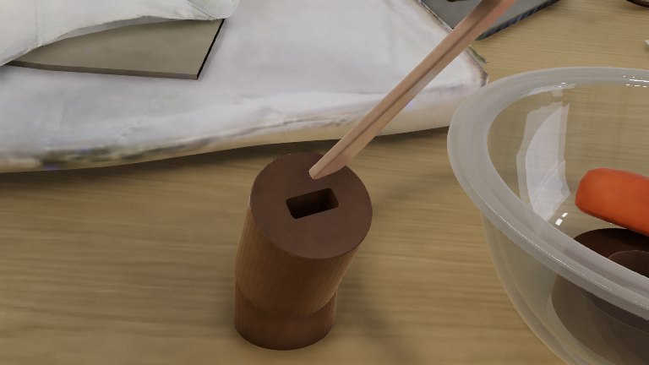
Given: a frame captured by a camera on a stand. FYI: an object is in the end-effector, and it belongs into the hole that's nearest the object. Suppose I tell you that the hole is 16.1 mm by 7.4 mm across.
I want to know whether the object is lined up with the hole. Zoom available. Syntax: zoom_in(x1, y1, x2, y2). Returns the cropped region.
zoom_in(180, 50, 370, 240)
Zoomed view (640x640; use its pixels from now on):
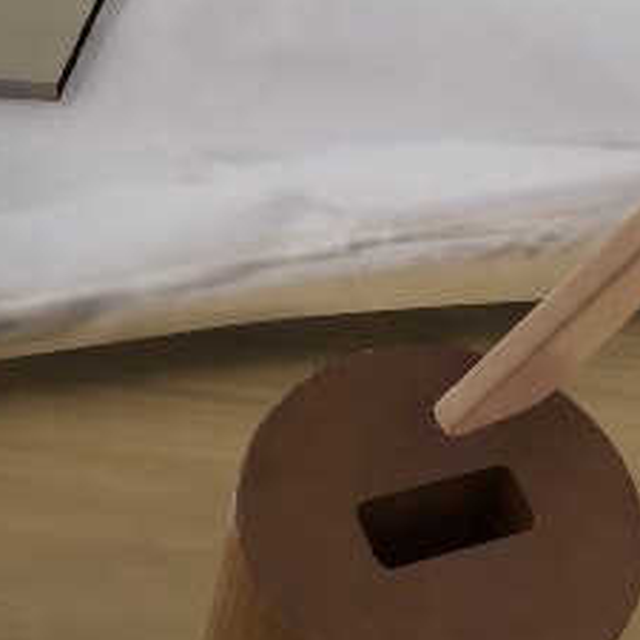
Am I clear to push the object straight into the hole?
No. Tilt the object's back end 14° to the left and 2° further from the camera, pivoting on its leading end. Turn it 9° clockwise, as seen from its back end. Then guide it straight in.
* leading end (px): [481, 410]
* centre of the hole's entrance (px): [446, 516]
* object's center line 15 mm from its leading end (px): [558, 335]
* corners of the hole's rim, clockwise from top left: [351, 504], [508, 461], [540, 527], [381, 572]
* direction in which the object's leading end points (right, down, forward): [-0.42, 0.39, 0.82]
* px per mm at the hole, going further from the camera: 9.2
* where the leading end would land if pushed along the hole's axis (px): [443, 509]
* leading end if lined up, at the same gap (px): [484, 417]
